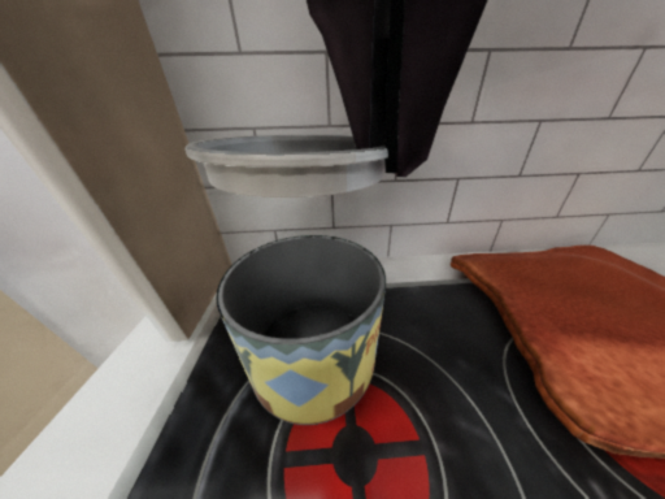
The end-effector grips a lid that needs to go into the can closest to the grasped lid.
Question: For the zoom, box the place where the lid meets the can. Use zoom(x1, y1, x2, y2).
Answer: zoom(90, 110, 400, 420)
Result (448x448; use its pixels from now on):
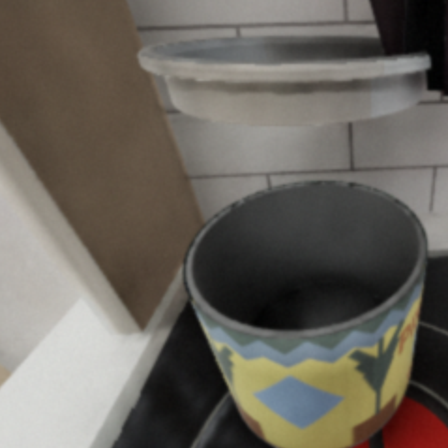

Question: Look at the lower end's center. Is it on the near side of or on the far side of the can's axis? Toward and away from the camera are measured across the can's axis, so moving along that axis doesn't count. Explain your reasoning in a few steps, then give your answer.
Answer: Lower end at (304, 89), can at (309, 234)
Gap along the axis ≈ 35.1 mm
Pushed straight in, it lands at (316, 209)
Its miss has a component of 23.6 px to the far side
Scale that way ≈ 1.96 px/mm
Offset = 23.6 / 1.96 = 12.0 mm
=> far side

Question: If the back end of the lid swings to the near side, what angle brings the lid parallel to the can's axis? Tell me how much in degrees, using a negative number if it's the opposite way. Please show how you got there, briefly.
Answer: If it were straight, the lid would be seen about 79° from end-on
It's seen about 79° from end-on
Its back end leans 79 - 79 = 0°
=> 0
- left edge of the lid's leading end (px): (179, 94)
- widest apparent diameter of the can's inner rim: 228 px
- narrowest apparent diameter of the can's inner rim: 144 px
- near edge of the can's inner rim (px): (317, 327)
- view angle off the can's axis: 53°
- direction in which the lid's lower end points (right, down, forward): [0.00, 0.85, 0.53]
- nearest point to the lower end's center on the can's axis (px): (294, 101)
